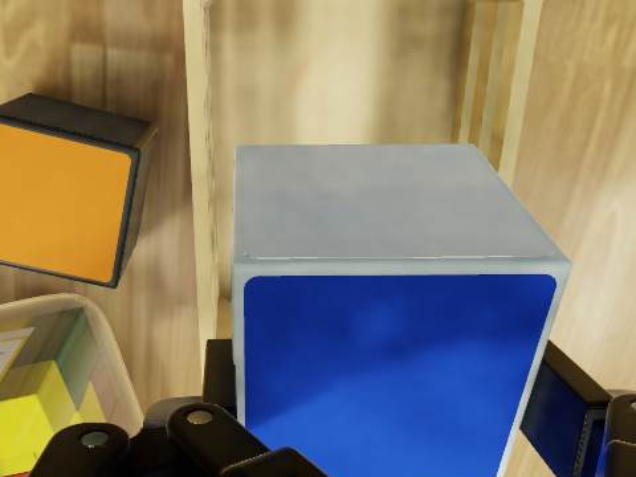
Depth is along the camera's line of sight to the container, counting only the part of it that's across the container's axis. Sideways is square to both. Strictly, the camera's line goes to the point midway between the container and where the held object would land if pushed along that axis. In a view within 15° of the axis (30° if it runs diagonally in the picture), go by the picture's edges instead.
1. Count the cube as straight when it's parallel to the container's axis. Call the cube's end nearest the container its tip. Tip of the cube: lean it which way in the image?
Left
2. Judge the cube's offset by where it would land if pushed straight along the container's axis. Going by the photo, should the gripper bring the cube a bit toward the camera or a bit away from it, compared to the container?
A bit toward the camera, 8 mm.
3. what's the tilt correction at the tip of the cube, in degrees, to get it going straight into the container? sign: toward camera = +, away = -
-8.0°
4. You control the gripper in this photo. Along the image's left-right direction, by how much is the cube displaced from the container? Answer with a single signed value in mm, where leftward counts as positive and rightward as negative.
+9 mm
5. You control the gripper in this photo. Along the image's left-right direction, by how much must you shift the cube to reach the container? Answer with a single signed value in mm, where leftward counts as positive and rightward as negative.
-9 mm
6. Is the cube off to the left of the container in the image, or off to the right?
It's off to the left.
